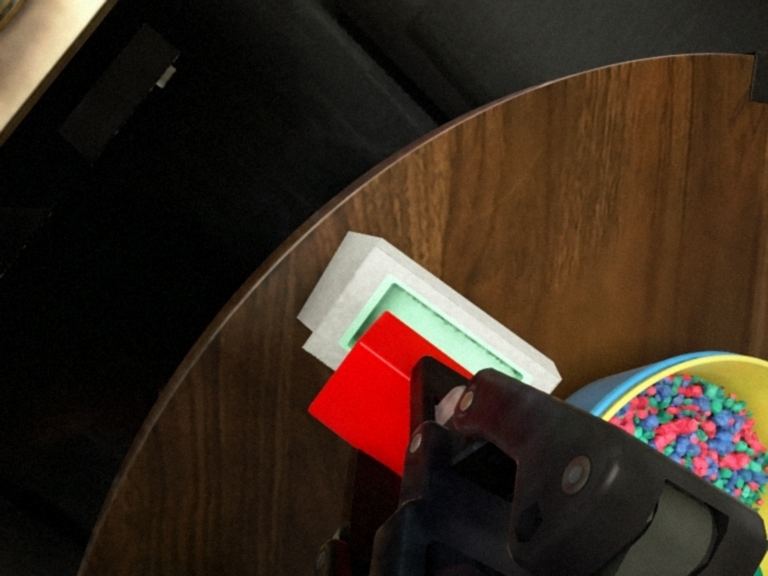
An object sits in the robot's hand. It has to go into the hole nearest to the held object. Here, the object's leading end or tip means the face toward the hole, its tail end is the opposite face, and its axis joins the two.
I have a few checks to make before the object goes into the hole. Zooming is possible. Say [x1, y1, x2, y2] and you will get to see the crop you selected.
[310, 230, 620, 540]
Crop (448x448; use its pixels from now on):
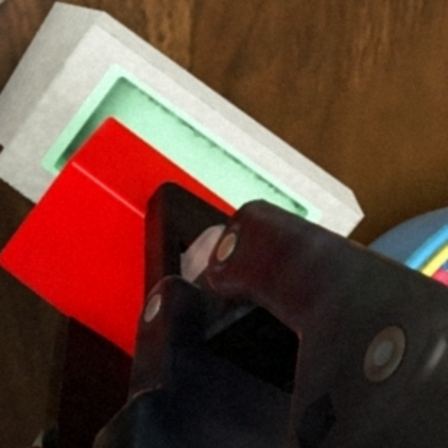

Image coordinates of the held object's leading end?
[182, 242]

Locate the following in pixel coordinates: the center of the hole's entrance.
[180, 188]

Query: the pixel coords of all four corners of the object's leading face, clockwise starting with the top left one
[110, 112], [334, 279], [252, 368], [41, 208]

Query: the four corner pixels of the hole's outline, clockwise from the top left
[120, 73], [310, 211], [238, 300], [52, 166]

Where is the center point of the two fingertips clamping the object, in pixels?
[154, 273]

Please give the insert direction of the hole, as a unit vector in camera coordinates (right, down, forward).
[0.11, -0.17, 0.98]

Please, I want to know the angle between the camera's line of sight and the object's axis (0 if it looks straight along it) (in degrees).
27.0°

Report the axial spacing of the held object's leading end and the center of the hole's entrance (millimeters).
43 mm

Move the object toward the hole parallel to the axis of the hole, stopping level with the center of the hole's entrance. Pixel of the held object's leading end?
[187, 188]

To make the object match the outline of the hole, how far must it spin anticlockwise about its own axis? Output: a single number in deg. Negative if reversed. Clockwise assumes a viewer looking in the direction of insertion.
-0.5

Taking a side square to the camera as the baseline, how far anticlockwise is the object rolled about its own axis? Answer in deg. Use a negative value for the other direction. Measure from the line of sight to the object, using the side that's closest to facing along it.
-12.0

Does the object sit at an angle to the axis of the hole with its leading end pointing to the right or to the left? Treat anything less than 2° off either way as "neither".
right

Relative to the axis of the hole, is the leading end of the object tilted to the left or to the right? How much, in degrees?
right, 9.0°

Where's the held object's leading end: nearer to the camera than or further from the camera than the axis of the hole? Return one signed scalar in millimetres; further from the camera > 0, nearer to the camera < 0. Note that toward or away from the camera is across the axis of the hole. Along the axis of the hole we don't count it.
0

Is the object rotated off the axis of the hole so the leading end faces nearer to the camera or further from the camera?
nearer

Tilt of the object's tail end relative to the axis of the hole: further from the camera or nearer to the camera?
further
